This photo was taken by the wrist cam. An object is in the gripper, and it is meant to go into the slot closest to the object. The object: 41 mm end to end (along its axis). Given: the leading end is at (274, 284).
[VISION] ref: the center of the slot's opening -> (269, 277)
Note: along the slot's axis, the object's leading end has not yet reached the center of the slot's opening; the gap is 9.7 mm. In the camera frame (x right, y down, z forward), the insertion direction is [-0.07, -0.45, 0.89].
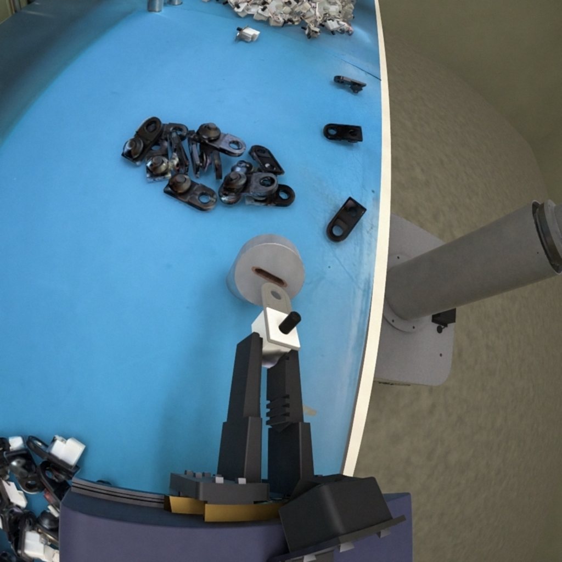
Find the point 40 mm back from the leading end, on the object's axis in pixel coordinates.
(284, 344)

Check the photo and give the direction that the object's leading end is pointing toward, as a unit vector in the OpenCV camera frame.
[-0.13, -0.64, 0.76]

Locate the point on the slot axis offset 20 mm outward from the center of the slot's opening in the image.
(271, 294)

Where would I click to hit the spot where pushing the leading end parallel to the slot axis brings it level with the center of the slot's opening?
(273, 276)

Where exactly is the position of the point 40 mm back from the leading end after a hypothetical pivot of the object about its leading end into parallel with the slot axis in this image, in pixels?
(278, 329)

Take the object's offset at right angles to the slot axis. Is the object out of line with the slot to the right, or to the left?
right

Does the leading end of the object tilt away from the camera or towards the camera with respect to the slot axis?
Towards

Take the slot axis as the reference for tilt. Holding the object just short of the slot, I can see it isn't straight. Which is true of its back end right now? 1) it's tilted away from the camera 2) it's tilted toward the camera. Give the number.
1

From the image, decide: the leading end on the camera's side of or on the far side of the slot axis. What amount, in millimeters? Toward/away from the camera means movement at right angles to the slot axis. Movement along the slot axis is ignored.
Camera's side, 0.1 mm
